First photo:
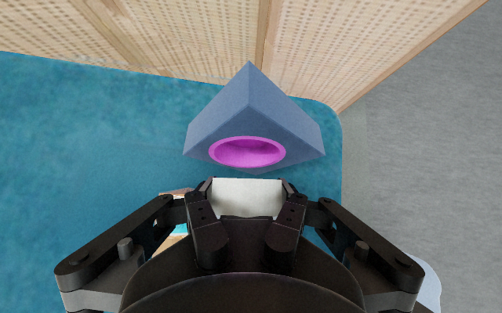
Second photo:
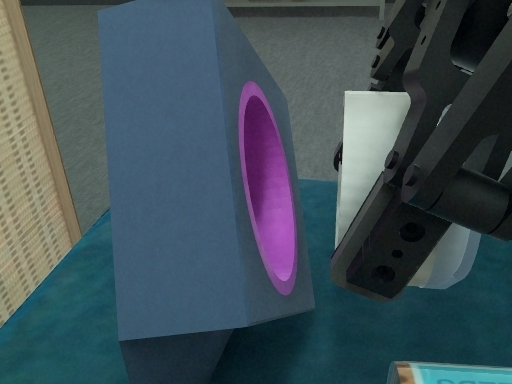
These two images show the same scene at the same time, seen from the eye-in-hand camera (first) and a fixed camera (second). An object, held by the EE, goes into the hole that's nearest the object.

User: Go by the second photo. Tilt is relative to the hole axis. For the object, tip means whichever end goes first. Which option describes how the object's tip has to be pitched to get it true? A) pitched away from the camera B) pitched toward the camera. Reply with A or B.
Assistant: A
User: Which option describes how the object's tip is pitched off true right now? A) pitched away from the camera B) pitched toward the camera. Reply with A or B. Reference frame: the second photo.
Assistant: B
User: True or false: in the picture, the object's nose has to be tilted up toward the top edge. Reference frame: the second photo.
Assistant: False
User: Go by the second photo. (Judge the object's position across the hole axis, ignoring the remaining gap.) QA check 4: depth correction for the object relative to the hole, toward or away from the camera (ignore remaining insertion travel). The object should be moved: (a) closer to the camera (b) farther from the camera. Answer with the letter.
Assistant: a
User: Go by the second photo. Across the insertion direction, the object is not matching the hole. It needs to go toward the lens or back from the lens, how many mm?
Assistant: Toward the lens, 2.4 mm.
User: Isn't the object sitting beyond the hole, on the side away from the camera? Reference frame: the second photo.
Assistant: Yes
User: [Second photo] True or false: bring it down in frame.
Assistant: False
